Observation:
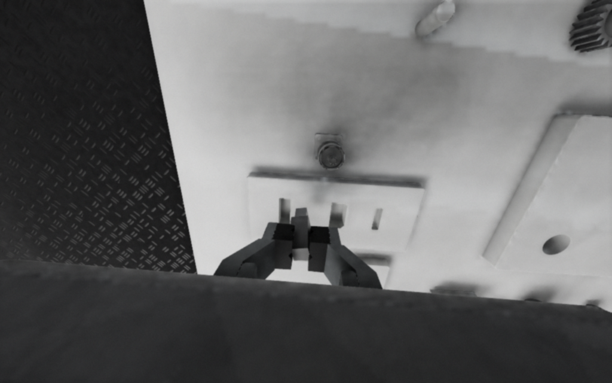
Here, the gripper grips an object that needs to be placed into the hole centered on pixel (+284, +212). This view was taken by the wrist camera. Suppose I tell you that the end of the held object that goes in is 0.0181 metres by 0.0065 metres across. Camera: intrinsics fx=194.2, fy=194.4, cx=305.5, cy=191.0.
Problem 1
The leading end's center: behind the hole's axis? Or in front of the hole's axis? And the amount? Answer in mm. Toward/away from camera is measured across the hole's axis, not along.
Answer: in front, 5.6 mm
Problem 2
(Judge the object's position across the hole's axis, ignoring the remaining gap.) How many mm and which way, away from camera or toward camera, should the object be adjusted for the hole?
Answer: 5.6 mm away from the camera.
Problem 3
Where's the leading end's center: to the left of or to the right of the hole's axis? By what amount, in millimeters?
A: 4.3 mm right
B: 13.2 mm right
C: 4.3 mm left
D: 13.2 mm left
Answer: B
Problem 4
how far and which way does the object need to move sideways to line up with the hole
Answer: 13.2 mm left
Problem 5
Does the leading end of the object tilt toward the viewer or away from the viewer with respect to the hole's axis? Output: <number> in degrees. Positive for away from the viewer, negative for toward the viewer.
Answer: -13
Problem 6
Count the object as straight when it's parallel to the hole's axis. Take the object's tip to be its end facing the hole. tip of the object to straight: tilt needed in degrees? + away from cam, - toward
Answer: +13°
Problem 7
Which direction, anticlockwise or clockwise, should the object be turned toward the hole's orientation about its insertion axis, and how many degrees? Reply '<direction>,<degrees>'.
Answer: clockwise,13
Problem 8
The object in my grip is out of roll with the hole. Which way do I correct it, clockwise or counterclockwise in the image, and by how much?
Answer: Clockwise, by 13°.
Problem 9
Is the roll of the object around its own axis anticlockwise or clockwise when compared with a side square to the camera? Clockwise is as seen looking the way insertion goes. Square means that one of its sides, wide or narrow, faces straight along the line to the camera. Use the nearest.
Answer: anticlockwise
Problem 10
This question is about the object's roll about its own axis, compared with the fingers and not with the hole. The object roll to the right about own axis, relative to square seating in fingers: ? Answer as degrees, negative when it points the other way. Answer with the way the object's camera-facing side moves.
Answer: -13
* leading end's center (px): [303, 219]
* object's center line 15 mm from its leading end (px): [302, 238]
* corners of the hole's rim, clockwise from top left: [279, 198], [290, 198], [289, 225], [278, 224]
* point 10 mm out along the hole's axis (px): [282, 219]
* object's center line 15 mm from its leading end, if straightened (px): [302, 233]
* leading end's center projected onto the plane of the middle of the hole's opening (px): [304, 207]
